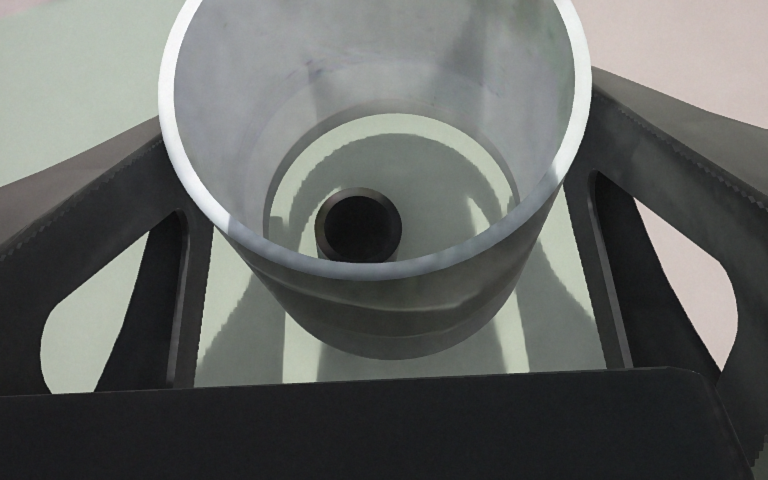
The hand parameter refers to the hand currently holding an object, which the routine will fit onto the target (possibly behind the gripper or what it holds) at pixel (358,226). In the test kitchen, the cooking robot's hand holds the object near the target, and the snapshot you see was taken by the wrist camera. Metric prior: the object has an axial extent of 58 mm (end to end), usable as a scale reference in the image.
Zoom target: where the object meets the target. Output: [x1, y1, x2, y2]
[230, 30, 610, 410]
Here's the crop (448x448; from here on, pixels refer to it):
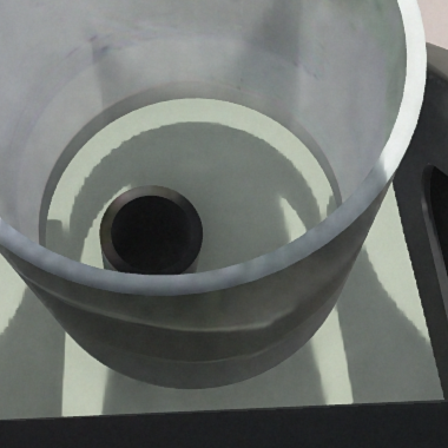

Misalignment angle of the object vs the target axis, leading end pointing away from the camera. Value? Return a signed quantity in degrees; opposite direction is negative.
2

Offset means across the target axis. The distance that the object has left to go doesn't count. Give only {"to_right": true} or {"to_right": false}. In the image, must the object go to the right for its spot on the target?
{"to_right": false}

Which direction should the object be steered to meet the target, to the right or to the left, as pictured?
It should be steered to the left.

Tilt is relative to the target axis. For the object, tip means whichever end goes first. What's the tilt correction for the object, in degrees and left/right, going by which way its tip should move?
6° left

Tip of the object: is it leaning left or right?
Right.

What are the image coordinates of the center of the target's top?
(151,231)

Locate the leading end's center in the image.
(191,230)

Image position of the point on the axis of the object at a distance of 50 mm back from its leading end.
(171,85)

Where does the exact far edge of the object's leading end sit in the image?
(203,89)

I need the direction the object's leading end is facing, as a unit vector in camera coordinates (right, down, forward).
[0.06, 0.31, 0.95]

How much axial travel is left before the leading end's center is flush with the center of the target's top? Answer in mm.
3 mm

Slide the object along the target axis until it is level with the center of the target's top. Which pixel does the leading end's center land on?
(190,237)
